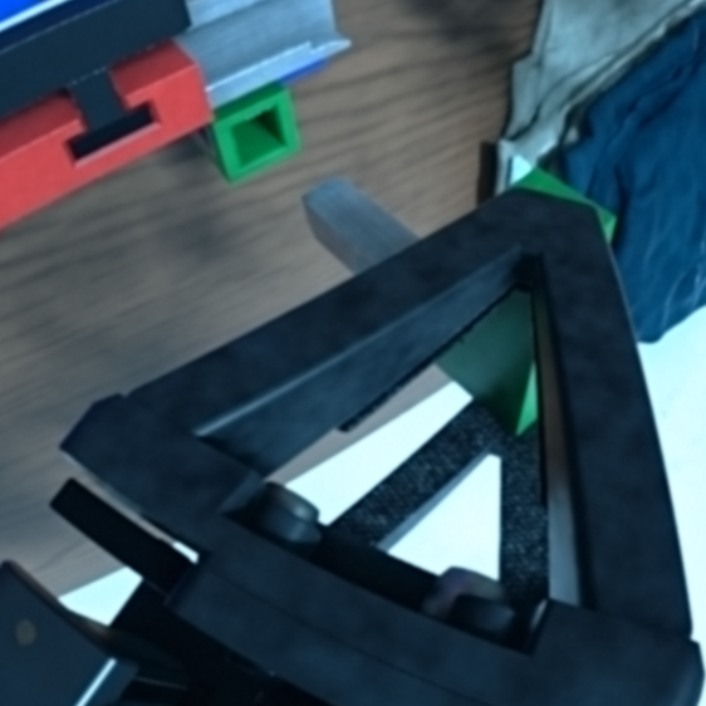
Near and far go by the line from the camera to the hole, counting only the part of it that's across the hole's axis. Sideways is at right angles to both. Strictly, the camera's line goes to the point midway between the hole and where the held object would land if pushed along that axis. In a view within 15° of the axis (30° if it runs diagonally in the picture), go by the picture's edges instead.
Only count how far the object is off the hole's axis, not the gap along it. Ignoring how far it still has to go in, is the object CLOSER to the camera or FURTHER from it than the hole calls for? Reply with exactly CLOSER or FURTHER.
FURTHER
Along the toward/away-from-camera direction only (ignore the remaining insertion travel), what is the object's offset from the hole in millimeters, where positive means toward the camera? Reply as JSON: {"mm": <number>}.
{"mm": -9.2}
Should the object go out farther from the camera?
No
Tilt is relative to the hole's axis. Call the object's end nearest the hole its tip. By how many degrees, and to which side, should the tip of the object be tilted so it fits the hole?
3.4° to the right
